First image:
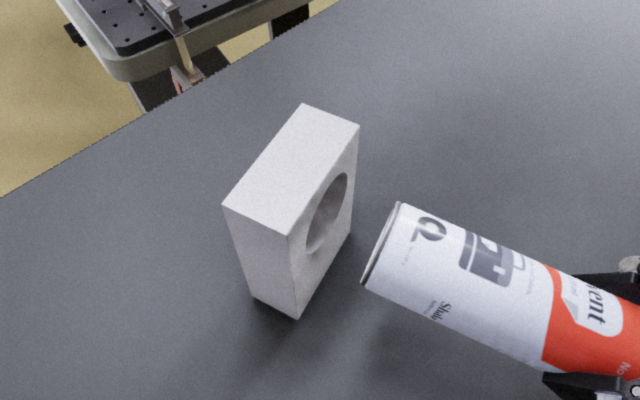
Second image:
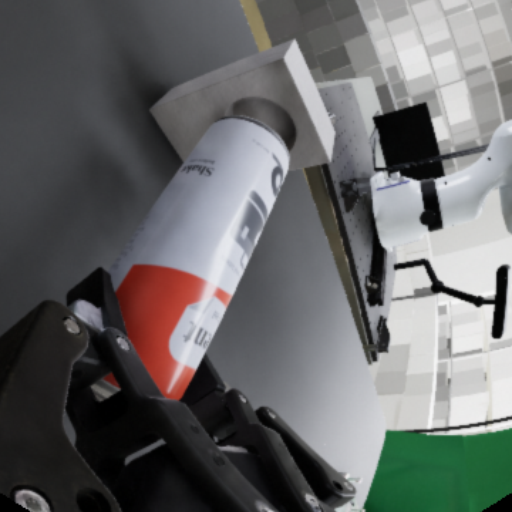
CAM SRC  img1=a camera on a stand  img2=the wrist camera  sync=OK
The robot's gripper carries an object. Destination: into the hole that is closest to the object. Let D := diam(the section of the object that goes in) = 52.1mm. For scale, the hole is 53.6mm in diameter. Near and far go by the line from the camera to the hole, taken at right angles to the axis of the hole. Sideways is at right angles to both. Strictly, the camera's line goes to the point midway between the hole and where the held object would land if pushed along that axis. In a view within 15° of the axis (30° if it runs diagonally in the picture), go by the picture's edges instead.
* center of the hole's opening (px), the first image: (327, 213)
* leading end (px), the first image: (378, 242)
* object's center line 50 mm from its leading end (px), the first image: (462, 280)
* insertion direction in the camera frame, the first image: [-0.88, -0.39, 0.27]
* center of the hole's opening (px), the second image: (258, 130)
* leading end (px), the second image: (248, 149)
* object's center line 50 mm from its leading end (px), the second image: (210, 216)
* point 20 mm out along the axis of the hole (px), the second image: (250, 147)
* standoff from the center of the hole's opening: 36.4 mm
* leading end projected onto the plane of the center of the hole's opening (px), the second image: (264, 117)
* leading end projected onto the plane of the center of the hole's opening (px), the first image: (320, 216)
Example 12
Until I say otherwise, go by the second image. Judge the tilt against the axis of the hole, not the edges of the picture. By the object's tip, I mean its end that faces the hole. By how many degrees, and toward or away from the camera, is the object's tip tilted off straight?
8 degrees, toward the camera.
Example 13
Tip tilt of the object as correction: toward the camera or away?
As correction, the tip should be tilted 8° away from the camera.
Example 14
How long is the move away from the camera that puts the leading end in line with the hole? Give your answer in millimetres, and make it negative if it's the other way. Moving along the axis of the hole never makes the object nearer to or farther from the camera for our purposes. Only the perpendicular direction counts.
+12.4
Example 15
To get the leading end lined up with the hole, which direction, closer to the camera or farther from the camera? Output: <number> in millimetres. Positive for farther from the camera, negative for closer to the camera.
+12.4
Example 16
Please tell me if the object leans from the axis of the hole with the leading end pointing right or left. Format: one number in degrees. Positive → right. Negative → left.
+2
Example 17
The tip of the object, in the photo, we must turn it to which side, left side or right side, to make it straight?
left
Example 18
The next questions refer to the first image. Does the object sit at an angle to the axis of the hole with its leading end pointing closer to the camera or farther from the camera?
closer
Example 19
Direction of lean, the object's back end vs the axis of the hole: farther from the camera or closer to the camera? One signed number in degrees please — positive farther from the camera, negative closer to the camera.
+8
